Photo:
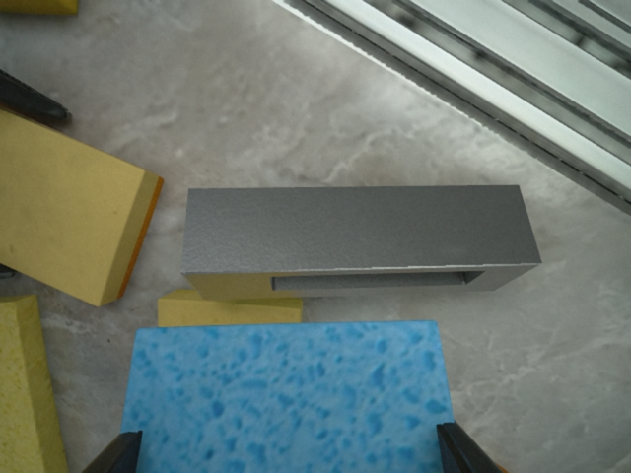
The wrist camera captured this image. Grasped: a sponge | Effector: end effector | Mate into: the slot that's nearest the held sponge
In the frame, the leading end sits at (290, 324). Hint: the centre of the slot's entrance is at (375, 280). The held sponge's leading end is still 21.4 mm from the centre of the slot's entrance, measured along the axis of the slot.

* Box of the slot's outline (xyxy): [269, 270, 486, 290]
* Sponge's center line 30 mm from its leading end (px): (291, 451)
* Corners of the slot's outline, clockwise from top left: (269, 276), (486, 270), (466, 284), (271, 290)
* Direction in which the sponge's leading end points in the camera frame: [-0.04, -0.91, 0.40]
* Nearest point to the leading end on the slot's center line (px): (382, 339)
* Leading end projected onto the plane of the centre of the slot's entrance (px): (288, 251)
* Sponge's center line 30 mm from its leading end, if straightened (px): (292, 451)
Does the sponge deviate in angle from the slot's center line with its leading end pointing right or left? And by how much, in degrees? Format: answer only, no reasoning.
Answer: 0°
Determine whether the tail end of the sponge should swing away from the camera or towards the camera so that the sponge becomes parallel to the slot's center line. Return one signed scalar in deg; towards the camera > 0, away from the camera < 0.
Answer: 0
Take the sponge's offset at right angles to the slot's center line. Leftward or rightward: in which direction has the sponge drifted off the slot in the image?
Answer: Leftward
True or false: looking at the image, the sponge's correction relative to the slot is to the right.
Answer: True
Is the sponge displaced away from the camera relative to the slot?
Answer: No
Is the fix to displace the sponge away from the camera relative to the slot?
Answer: Yes
